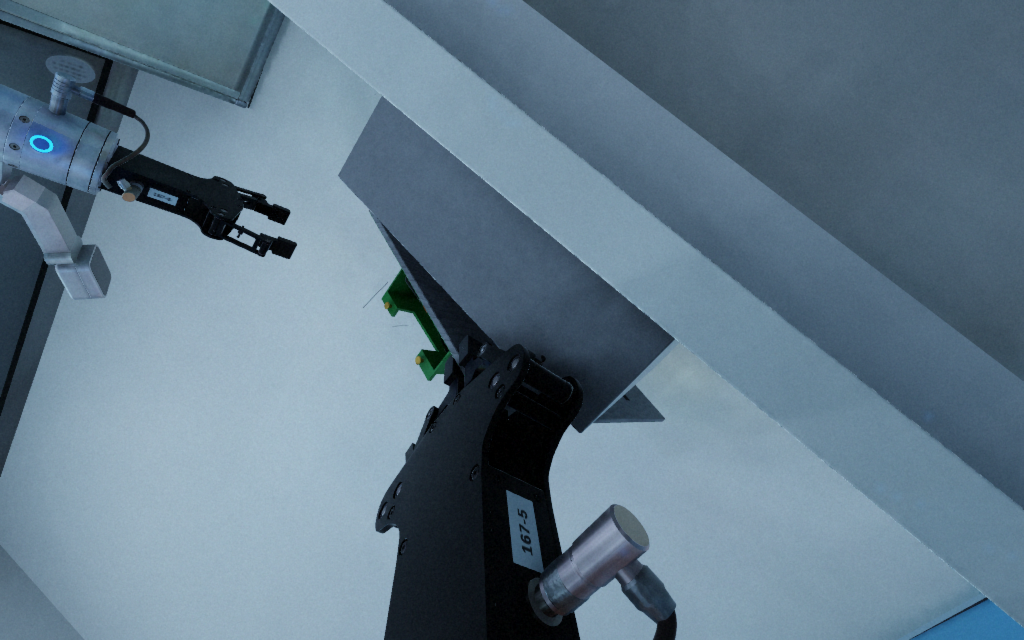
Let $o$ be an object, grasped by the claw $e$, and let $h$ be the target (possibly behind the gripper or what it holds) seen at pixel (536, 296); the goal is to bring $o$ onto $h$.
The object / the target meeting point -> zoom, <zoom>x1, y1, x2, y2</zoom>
<zoom>130, 10, 700, 580</zoom>
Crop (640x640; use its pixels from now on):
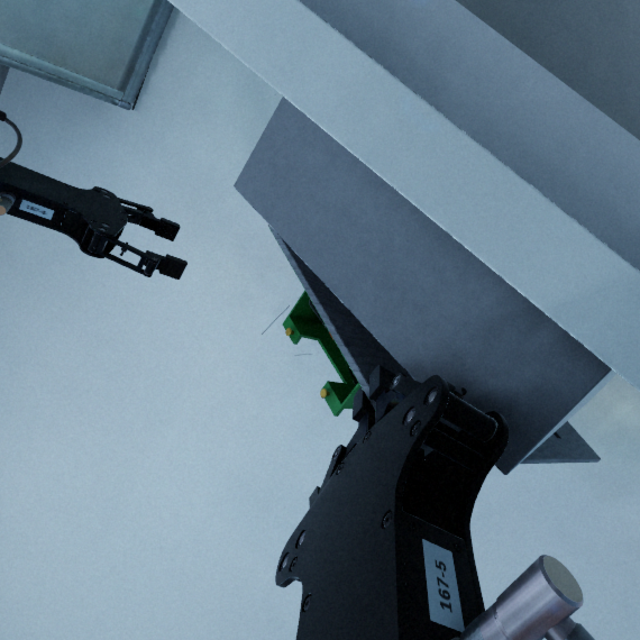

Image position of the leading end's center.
(455, 353)

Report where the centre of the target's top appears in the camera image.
(456, 321)

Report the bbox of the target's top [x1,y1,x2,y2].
[230, 185, 589, 478]

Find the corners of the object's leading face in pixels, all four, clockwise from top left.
(270, 220), (471, 312), (601, 459), (413, 460)

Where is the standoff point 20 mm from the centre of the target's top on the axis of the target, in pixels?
(438, 343)

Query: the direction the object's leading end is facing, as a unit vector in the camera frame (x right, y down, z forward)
[0.61, -0.72, -0.31]

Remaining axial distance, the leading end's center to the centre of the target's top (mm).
16 mm

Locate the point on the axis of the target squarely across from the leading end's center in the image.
(442, 338)

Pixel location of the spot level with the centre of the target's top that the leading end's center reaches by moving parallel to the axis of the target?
(470, 336)

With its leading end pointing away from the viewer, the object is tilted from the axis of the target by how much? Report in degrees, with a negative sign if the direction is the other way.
0

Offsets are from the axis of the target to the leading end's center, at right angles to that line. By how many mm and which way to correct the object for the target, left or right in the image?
13 mm left

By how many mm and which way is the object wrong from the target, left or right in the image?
13 mm right

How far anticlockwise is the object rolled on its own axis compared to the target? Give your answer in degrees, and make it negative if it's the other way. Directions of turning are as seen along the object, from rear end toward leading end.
17

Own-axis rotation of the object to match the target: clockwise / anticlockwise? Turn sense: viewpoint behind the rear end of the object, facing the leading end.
Clockwise

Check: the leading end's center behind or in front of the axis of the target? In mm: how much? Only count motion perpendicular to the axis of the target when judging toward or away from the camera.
Hard to tell from this view: somewhere between 11 mm in front and 4 mm behind. I'd look again from closer, or from another side.

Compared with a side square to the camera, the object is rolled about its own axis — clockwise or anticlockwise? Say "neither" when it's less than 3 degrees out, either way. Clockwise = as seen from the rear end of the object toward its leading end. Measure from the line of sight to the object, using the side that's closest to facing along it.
Anticlockwise

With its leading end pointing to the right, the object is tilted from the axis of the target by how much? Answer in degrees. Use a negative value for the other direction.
1
